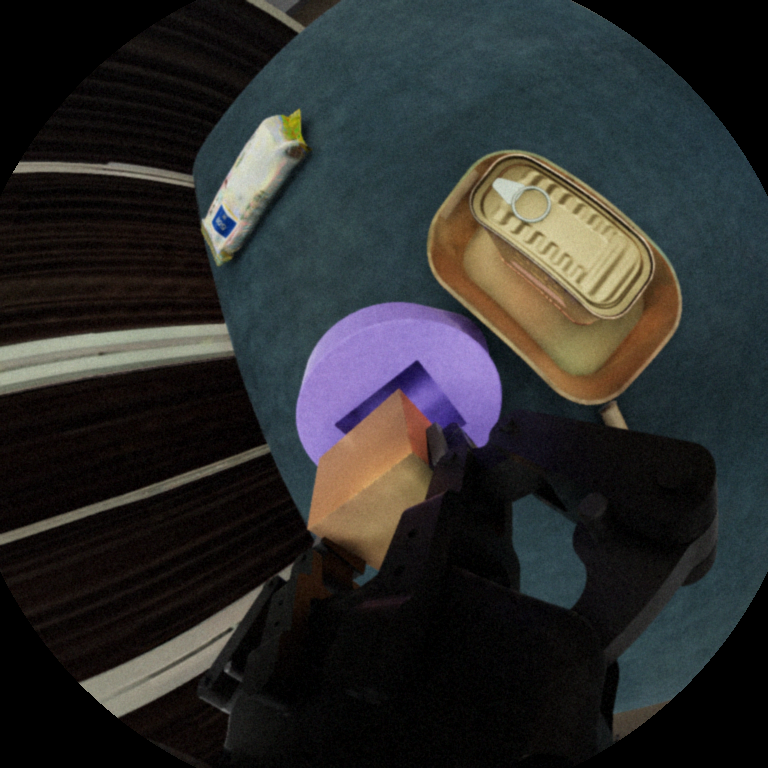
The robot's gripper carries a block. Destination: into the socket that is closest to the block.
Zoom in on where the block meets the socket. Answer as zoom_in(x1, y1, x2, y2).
zoom_in(240, 330, 510, 600)
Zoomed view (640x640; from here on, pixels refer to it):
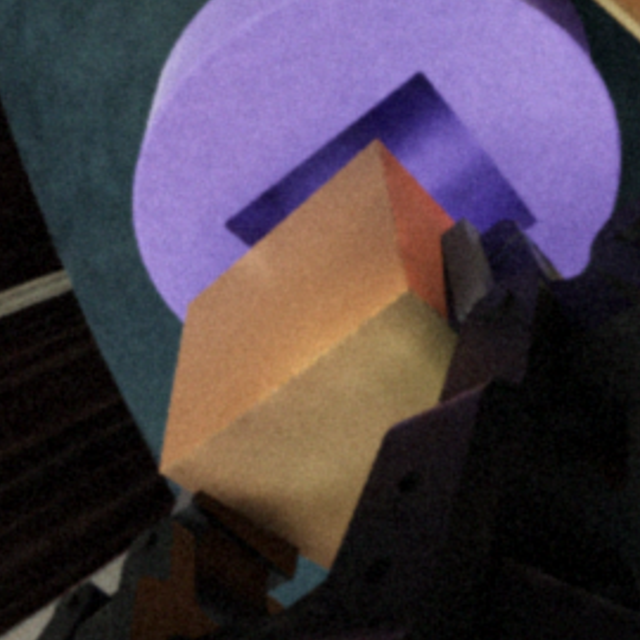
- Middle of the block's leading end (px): [359, 300]
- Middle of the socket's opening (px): [389, 222]
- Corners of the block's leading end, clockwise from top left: [185, 303], [375, 137], [525, 290], [346, 424]
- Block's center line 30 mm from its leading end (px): [377, 393]
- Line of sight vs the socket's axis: 38°
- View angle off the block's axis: 35°
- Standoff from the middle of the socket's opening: 22.8 mm
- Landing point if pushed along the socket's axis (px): [346, 234]
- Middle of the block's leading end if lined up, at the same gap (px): [408, 286]
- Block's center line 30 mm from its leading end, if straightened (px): [382, 410]
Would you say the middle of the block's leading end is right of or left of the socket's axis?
Left
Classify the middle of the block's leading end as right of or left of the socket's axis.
Left
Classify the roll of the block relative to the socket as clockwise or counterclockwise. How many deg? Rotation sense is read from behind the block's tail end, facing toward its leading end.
Counterclockwise, 3°
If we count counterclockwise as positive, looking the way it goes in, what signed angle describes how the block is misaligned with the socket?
3°
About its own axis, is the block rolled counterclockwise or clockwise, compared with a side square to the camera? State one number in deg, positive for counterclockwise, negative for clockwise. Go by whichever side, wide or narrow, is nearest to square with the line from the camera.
33
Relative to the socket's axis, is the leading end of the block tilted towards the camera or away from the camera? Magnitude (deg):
Away, 9°
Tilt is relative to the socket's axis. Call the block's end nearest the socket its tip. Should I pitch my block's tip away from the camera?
No.
